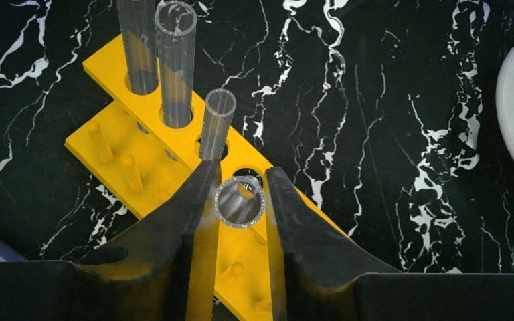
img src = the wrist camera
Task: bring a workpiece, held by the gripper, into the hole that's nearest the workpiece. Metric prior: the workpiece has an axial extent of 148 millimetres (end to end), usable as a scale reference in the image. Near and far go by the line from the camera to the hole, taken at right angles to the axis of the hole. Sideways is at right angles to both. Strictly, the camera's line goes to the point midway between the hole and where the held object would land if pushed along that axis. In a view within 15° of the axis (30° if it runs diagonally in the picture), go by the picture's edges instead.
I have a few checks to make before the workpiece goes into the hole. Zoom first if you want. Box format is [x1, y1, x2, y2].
[190, 140, 290, 240]
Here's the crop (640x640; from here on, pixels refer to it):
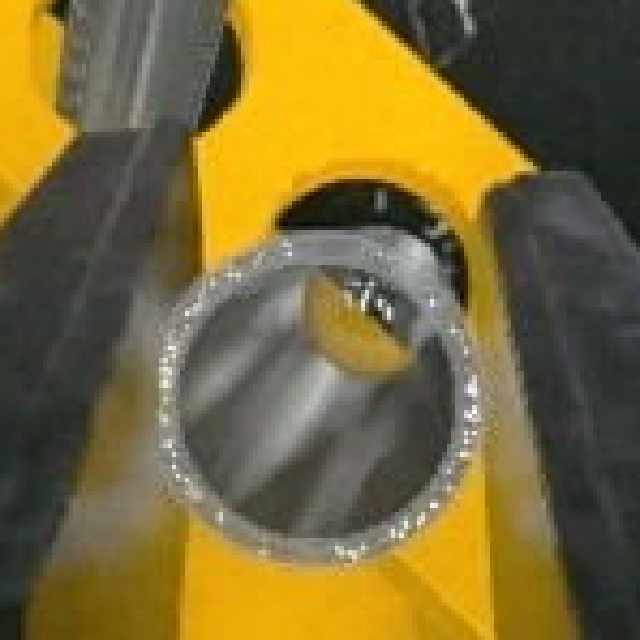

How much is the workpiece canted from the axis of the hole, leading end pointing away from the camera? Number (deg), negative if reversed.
19

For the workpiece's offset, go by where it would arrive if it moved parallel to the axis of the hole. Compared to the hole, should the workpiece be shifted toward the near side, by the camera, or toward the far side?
Toward the far side, 4.8 mm.

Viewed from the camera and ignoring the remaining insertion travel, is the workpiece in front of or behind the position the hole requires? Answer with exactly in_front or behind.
in_front

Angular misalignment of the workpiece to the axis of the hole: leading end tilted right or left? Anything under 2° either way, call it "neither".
neither

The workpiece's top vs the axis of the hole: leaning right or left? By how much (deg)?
0°

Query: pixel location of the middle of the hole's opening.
(373, 262)

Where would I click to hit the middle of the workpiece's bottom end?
(374, 304)

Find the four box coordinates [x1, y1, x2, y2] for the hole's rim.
[260, 156, 484, 372]

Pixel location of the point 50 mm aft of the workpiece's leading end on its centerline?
(363, 323)

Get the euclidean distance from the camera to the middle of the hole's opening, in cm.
28.5 cm

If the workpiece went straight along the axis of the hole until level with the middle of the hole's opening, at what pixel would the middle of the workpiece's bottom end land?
(369, 313)

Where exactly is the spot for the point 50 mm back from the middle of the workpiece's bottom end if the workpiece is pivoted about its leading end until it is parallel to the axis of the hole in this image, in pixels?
(462, 145)
